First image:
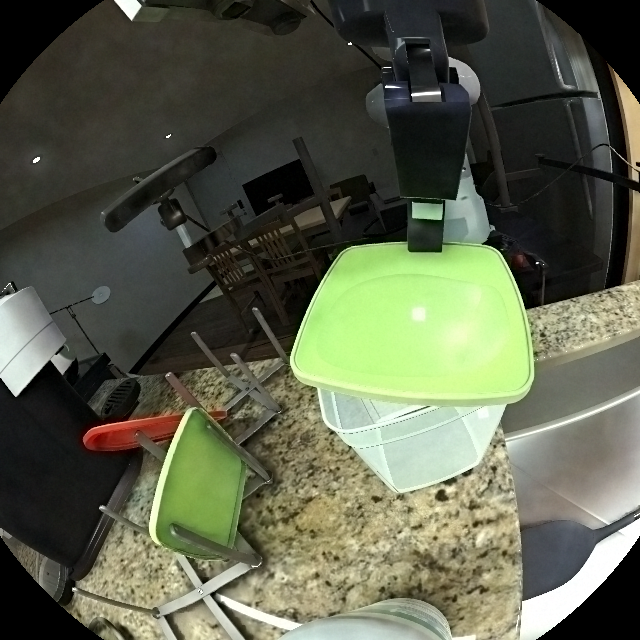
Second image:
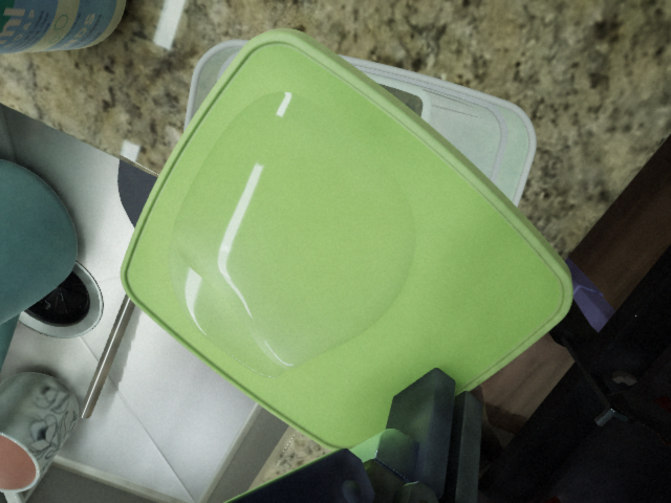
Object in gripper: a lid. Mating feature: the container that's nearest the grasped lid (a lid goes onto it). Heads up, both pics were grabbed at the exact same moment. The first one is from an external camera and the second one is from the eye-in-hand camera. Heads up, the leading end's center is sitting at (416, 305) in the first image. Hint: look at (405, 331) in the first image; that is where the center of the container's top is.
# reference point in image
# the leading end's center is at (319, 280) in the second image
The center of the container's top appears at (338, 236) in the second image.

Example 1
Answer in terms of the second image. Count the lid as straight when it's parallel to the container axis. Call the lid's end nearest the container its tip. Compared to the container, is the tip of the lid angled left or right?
Right.
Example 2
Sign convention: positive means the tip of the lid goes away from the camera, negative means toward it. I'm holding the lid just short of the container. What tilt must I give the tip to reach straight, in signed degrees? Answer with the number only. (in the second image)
4.4
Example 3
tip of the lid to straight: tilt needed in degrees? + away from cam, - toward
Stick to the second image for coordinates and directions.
+4.4°
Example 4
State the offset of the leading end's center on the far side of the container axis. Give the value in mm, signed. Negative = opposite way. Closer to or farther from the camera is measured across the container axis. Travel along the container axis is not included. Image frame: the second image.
8.0
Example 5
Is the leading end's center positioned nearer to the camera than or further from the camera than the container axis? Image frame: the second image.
further
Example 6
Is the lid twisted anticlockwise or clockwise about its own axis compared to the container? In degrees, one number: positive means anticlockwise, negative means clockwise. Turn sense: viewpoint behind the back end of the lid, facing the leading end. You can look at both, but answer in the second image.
-25.4
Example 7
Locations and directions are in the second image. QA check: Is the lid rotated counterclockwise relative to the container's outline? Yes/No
No
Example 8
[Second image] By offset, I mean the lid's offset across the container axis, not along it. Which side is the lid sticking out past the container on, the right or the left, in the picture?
left
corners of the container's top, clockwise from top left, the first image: (311, 316), (447, 267), (546, 355), (318, 445)
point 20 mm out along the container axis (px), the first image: (397, 301)
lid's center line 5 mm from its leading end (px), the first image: (416, 297)
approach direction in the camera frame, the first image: [0.37, 0.79, 0.49]
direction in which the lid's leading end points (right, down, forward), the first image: [0.26, 0.70, 0.67]
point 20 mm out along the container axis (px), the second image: (335, 265)
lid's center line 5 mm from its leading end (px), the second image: (314, 289)
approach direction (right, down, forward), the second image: [0.04, -0.43, 0.90]
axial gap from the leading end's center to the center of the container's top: 16.0 mm
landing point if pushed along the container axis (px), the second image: (323, 257)
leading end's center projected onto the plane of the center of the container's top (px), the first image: (421, 329)
